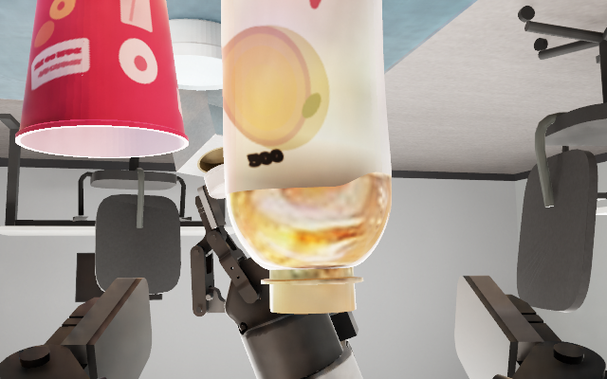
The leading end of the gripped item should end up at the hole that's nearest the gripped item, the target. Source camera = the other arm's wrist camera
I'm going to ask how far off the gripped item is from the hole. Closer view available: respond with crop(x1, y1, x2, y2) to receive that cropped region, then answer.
crop(170, 130, 270, 230)
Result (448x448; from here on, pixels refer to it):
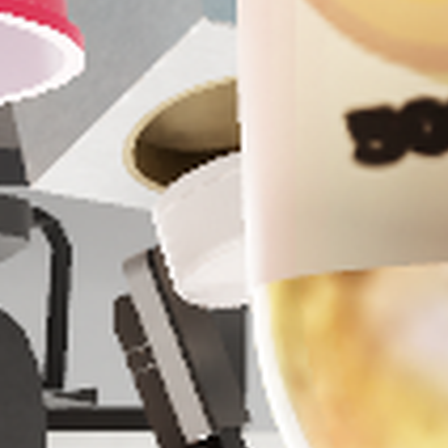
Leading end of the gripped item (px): (249, 186)
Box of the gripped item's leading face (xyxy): [152, 140, 346, 231]
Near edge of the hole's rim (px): (221, 83)
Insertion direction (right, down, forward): [-0.28, -0.85, 0.44]
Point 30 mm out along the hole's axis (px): (269, 269)
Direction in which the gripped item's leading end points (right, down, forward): [-0.33, -0.90, 0.29]
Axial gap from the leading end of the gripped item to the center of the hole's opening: 10.2 mm
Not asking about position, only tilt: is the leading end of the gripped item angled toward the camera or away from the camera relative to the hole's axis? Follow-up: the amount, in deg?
Toward, 9 degrees
